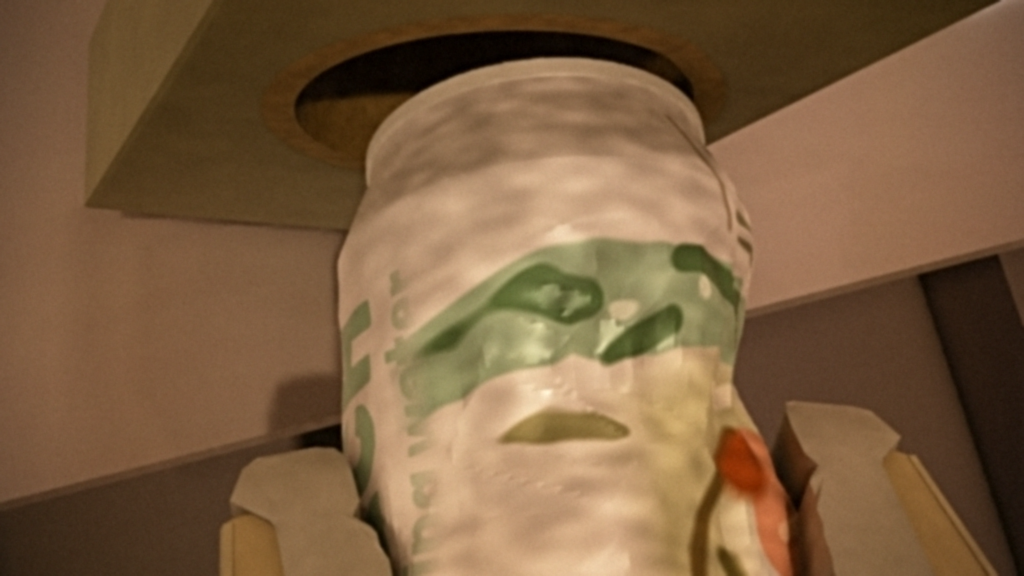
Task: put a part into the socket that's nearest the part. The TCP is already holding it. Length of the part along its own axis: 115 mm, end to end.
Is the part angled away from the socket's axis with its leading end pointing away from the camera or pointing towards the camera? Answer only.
away
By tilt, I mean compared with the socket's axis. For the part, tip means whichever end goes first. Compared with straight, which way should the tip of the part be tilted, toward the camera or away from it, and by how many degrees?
Toward the camera, 13°
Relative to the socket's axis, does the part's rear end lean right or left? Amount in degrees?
3 degrees right
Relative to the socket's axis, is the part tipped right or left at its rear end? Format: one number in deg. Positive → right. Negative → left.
3
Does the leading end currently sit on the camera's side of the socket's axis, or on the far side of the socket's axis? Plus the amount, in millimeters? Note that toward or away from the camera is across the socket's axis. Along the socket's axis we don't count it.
0.7 mm to the camera's side
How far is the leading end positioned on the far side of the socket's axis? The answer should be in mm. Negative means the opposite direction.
-0.7
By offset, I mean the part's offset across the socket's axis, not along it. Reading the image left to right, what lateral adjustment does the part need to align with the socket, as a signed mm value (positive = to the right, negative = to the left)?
-5.7 mm
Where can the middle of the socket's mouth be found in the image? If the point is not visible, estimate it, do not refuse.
(497, 113)
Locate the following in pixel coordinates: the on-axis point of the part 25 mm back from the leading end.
(550, 294)
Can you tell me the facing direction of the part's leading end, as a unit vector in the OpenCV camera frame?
[-0.09, -0.90, 0.42]
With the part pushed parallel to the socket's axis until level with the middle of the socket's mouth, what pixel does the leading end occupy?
(532, 110)
